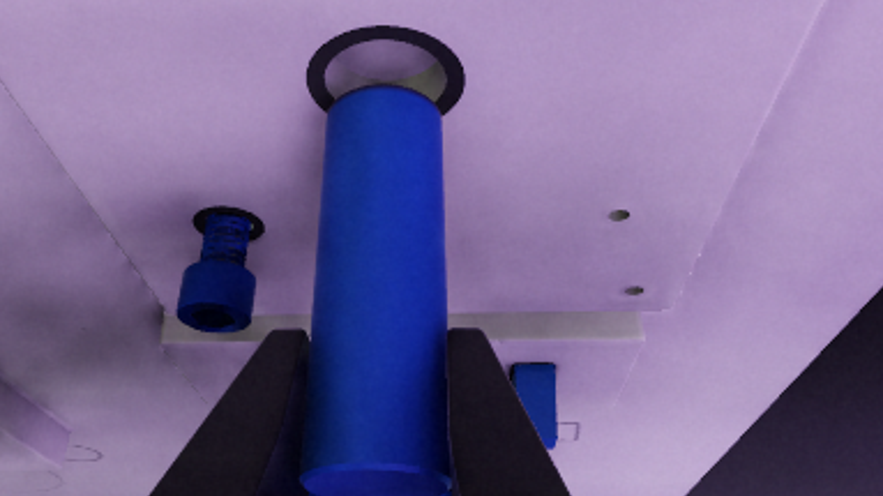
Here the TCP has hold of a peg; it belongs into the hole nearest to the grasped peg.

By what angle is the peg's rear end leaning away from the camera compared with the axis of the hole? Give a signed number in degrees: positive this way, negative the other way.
0
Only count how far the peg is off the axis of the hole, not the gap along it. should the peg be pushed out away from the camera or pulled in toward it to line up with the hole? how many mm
pulled in toward the camera, 2.8 mm
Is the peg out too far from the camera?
Yes
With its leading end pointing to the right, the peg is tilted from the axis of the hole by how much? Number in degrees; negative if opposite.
0
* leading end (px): (384, 119)
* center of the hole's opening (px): (385, 83)
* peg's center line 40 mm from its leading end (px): (377, 401)
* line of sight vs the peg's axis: 52°
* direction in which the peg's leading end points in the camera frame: [0.02, -0.82, 0.57]
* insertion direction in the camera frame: [0.03, -0.82, 0.57]
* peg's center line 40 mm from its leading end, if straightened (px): (375, 400)
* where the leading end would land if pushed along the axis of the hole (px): (384, 95)
